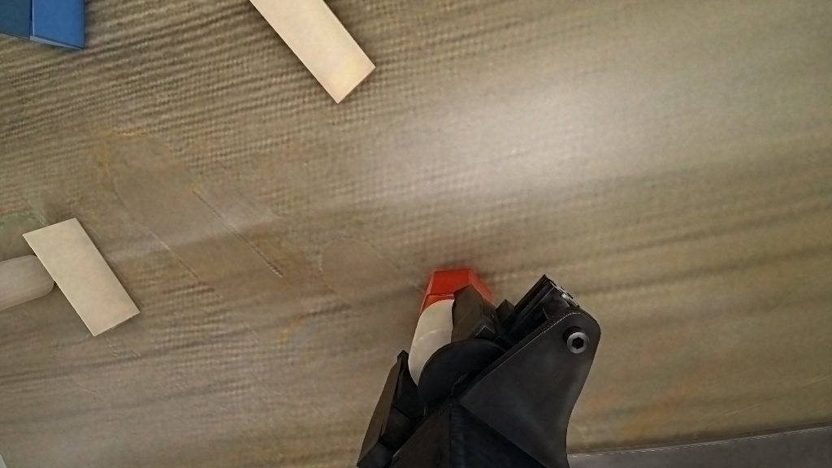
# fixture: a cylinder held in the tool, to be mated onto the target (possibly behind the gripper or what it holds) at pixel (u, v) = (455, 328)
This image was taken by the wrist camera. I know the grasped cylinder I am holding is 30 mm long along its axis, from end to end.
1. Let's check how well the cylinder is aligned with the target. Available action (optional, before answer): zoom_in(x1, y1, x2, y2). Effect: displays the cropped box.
zoom_in(370, 220, 530, 380)
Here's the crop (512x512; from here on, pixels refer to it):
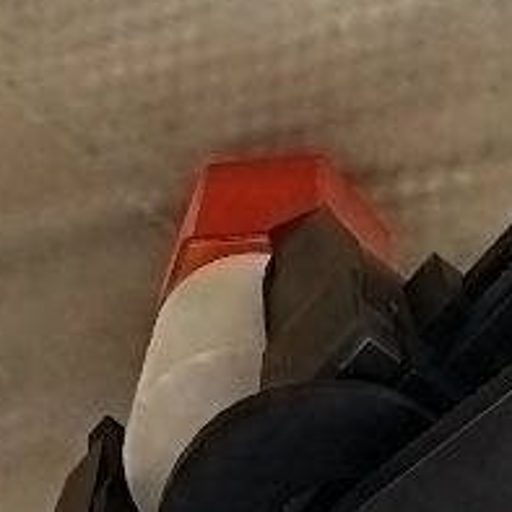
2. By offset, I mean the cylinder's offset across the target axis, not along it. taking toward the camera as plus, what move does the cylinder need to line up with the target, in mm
-9 mm
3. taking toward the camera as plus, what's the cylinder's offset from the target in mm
+9 mm
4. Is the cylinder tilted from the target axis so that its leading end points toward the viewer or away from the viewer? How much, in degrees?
0 deg
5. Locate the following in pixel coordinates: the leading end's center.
(258, 353)
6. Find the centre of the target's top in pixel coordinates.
(275, 345)
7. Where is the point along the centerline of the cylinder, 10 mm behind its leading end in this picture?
(255, 386)
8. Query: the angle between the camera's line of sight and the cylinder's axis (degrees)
25
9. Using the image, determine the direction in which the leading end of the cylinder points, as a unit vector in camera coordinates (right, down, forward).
[0.12, -0.20, 0.97]
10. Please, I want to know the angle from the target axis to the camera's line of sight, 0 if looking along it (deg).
25
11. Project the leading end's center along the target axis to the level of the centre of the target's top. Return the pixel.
(264, 291)
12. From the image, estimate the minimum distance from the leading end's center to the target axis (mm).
9
